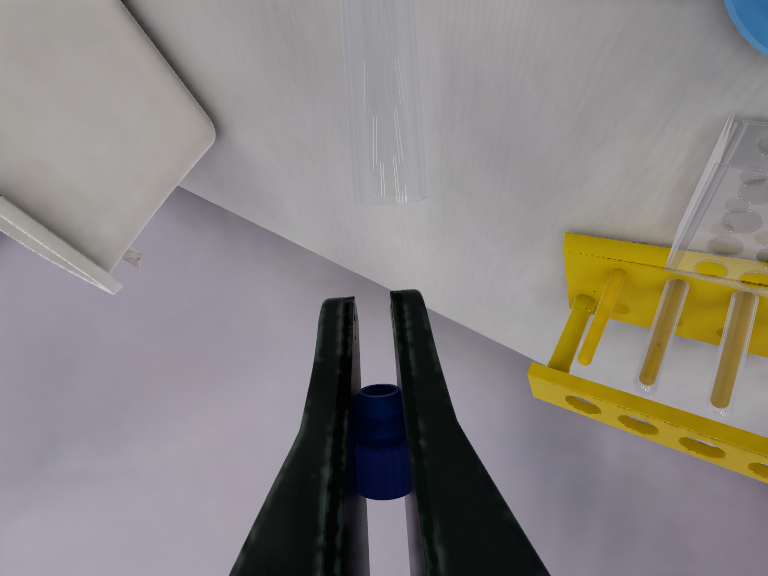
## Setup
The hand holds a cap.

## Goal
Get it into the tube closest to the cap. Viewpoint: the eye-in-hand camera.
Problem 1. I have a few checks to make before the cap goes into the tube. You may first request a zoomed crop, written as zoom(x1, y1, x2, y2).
zoom(220, 80, 680, 540)
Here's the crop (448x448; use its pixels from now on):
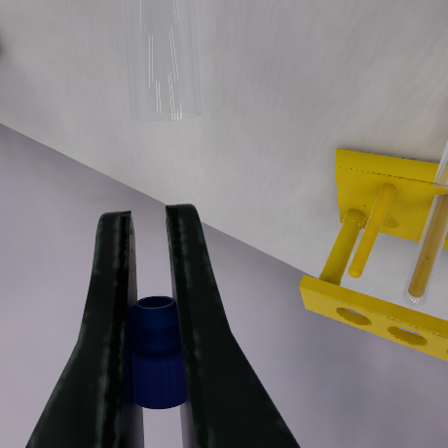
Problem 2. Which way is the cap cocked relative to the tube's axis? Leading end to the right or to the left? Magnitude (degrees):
0.2° left
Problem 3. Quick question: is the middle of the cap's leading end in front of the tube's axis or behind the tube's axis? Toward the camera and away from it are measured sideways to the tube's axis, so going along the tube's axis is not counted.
behind
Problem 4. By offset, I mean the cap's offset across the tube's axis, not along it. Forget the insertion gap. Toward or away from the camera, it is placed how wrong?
Too far away from the camera
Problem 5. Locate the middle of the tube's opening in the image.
(166, 116)
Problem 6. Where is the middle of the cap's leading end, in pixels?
(155, 302)
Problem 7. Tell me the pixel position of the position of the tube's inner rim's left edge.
(135, 118)
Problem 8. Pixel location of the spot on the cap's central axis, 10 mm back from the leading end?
(158, 352)
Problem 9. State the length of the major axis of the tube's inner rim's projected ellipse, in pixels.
62
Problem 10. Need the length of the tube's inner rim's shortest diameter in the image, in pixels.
8
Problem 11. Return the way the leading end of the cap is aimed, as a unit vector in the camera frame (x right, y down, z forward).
[-0.07, -0.99, -0.09]
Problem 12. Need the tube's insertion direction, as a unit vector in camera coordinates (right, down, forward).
[-0.07, -0.99, -0.08]
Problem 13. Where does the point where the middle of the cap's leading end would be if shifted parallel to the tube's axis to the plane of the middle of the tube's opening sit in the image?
(143, 123)
